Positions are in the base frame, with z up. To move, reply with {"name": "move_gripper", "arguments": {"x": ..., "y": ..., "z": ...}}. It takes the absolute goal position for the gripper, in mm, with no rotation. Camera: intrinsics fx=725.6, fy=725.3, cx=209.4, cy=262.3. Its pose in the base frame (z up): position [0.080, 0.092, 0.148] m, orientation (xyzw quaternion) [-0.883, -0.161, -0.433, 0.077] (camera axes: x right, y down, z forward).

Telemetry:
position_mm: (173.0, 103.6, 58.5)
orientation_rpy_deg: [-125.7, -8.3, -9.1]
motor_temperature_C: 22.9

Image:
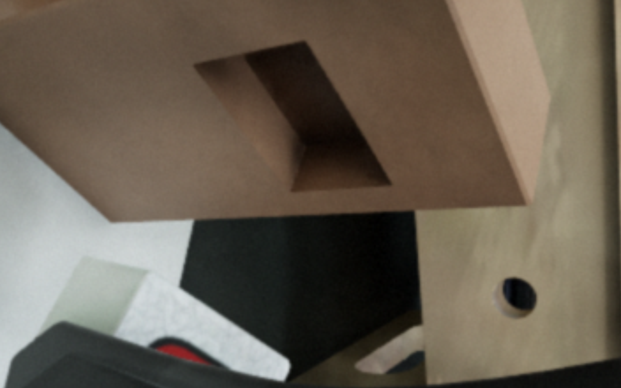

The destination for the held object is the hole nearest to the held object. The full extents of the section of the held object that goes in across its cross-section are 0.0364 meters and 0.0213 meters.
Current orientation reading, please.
[-125.7, -8.3, -9.1]
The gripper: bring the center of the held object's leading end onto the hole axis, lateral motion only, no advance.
{"name": "move_gripper", "arguments": {"x": 169.6, "y": 104.2, "z": 70.7}}
